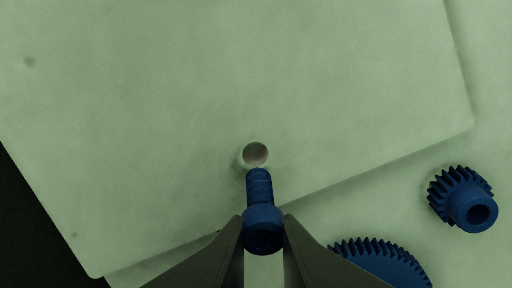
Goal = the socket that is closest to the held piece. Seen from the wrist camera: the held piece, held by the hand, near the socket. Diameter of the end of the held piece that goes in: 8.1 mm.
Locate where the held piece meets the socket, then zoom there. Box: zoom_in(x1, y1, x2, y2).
zoom_in(190, 140, 330, 280)
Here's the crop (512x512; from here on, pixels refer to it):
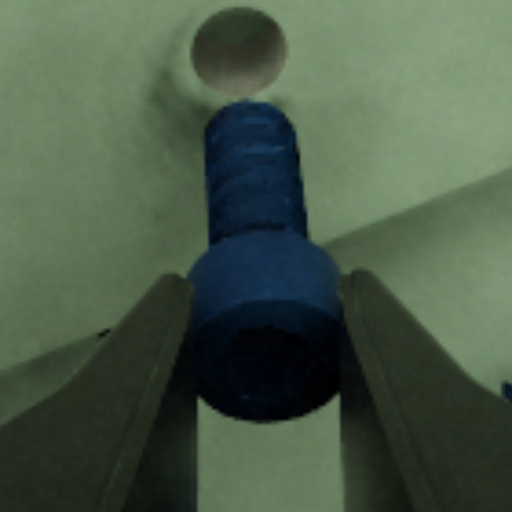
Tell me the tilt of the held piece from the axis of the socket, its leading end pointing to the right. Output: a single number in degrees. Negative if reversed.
3
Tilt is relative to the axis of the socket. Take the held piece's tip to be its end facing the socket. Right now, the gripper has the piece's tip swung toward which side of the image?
Right
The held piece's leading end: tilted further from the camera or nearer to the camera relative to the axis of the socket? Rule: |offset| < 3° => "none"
Nearer
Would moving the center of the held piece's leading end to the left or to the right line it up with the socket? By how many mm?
Right, 0.3 mm
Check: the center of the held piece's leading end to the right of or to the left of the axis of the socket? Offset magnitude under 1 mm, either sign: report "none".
none
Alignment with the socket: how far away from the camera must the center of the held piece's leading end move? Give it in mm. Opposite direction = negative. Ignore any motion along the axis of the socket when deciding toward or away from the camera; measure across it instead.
-1.6
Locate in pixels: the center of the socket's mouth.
(239, 53)
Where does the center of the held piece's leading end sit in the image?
(250, 138)
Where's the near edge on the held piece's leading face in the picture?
(243, 100)
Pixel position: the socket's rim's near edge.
(232, 9)
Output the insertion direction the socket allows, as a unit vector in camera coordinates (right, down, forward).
[-0.06, -0.35, 0.93]
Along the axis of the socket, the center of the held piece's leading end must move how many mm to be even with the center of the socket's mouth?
15.8 mm
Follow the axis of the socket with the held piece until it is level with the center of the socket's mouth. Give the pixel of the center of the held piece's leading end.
(238, 68)
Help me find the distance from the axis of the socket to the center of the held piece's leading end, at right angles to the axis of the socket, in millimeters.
1.6 mm
